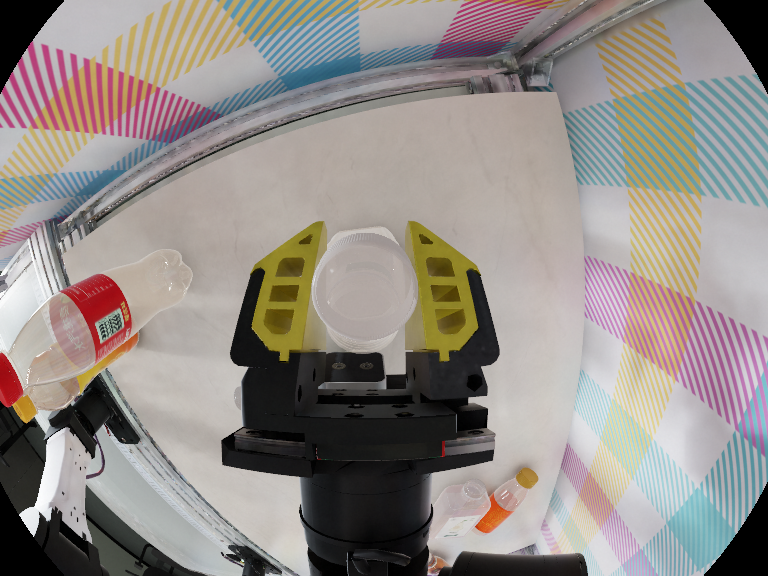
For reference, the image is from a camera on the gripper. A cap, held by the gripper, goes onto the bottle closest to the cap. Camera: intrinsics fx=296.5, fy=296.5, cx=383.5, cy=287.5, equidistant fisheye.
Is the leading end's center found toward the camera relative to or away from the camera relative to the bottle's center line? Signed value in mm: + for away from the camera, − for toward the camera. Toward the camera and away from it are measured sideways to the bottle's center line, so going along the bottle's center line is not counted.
-24
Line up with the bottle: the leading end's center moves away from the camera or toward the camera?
away
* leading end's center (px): (365, 281)
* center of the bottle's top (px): (362, 322)
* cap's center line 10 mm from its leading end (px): (364, 289)
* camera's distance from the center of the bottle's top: 14.2 cm
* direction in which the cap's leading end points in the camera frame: [-0.05, -0.35, 0.94]
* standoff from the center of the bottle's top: 12 mm
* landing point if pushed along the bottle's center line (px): (365, 273)
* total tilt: 3°
